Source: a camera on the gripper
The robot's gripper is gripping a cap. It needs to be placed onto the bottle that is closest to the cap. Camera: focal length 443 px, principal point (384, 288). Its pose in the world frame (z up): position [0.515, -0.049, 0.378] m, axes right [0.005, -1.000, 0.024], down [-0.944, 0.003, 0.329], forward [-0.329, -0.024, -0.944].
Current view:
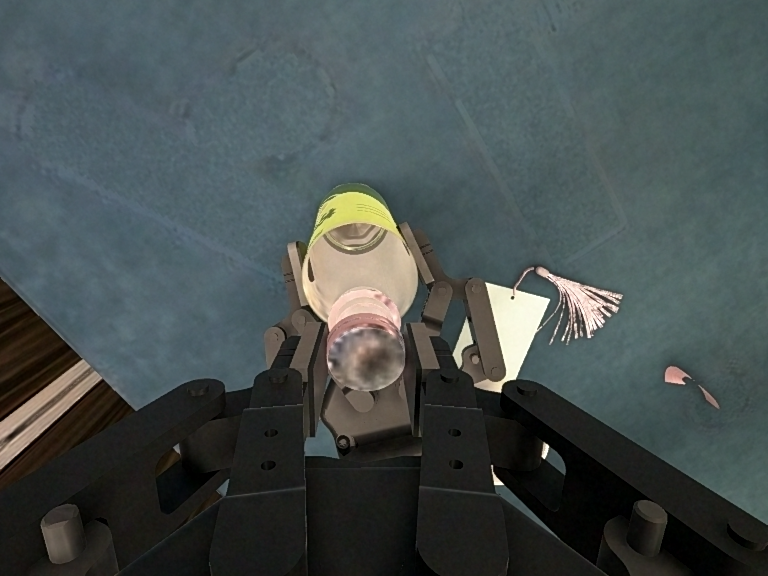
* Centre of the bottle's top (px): (365, 330)
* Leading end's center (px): (365, 347)
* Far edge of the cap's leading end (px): (364, 379)
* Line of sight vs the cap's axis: 32°
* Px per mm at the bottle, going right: 2.4
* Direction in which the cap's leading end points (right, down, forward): [-0.03, -0.41, 0.91]
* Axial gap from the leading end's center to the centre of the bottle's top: 22.3 mm
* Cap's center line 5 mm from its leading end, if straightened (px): (365, 353)
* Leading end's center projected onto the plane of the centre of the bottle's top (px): (366, 322)
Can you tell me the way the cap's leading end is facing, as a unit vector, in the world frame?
[0.09, 0.00, -1.00]
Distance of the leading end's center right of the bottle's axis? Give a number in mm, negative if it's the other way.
+0.3
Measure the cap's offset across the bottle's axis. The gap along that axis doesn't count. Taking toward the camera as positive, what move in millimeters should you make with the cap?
-3.9 mm
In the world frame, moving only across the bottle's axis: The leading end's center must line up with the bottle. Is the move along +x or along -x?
-x
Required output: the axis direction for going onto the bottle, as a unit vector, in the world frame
[0.00, 0.00, -1.00]
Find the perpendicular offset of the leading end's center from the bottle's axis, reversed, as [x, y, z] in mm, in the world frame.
[-3.9, 0.5, 0.0]
